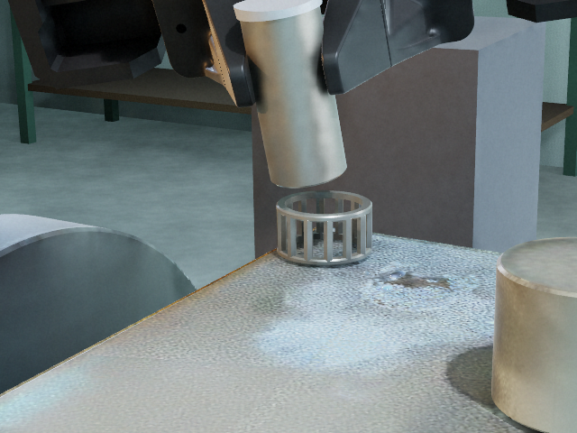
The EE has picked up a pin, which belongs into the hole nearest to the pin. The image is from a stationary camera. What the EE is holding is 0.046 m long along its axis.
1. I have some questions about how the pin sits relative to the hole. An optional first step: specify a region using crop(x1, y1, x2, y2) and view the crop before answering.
crop(100, 0, 460, 360)
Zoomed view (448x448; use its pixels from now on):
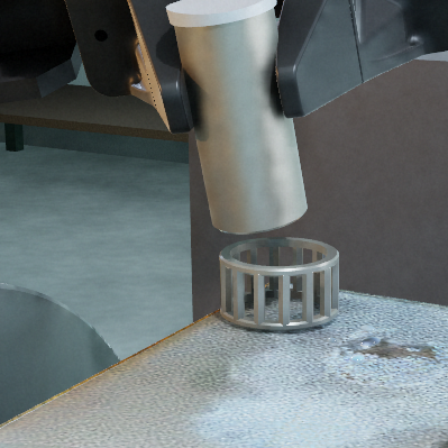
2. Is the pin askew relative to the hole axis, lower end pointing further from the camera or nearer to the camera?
Further
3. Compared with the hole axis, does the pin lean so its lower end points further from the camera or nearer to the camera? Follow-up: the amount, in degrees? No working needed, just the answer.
5° further
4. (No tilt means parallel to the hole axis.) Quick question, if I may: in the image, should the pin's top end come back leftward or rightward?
It should come back 9° rightward.
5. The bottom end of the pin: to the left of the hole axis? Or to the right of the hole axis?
Left
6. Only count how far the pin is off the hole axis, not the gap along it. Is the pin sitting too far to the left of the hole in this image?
Yes
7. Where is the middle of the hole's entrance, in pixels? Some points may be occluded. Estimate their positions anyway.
(279, 252)
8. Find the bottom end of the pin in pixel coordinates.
(260, 217)
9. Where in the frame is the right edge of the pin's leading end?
(307, 209)
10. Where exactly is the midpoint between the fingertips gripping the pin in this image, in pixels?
(239, 107)
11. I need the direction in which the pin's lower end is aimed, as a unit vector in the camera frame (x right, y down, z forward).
[0.17, 0.92, 0.36]
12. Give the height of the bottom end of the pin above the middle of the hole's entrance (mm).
7.5
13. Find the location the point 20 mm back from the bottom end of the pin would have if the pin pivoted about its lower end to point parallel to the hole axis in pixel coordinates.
(259, 120)
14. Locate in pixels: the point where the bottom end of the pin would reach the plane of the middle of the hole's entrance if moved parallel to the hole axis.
(260, 252)
